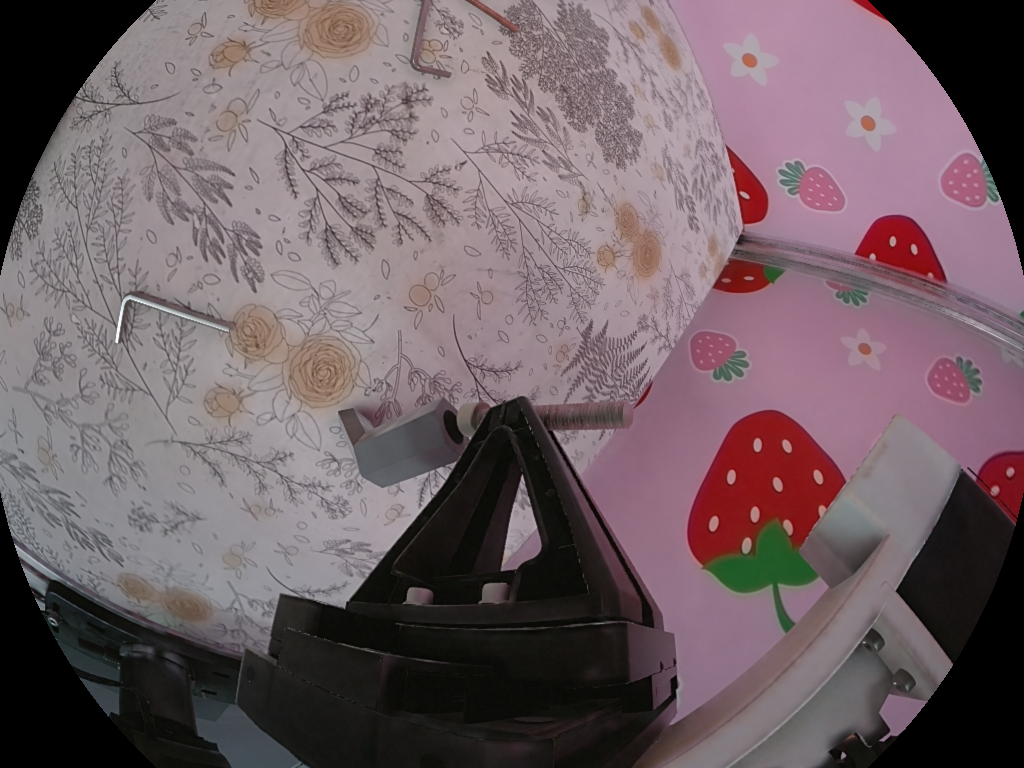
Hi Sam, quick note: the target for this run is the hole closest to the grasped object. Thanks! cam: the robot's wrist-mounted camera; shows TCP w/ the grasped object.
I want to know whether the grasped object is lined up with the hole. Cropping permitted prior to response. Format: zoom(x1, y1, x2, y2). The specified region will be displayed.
zoom(380, 330, 590, 540)
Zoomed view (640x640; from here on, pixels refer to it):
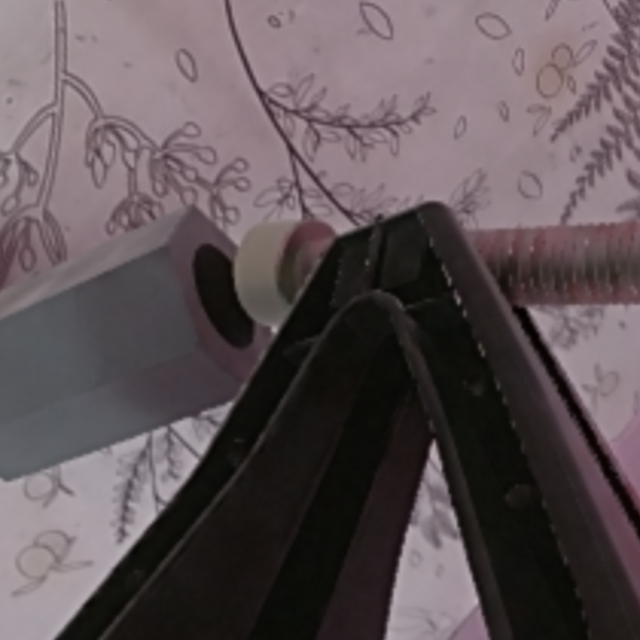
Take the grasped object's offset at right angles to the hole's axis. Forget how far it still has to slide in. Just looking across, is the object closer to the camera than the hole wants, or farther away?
closer
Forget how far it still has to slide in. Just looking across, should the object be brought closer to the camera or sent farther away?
farther away
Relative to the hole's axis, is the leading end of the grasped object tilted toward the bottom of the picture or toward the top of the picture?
Up
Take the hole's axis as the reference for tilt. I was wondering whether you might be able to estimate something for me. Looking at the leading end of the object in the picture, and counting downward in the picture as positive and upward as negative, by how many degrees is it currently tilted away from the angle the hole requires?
-15.4°
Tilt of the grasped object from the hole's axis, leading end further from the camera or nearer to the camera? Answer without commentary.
Further
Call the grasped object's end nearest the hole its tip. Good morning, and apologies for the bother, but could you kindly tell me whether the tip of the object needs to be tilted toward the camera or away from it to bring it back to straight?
Toward
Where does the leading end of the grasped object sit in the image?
(268, 273)
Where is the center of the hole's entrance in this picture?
(224, 295)
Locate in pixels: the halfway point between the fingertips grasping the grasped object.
(418, 257)
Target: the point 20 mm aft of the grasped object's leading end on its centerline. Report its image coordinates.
(395, 270)
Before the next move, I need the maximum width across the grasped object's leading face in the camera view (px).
105
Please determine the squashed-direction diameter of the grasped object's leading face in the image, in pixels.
73
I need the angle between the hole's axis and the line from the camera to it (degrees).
65.5
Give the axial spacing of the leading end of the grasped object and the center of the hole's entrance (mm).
11
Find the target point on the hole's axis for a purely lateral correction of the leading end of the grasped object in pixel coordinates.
(292, 267)
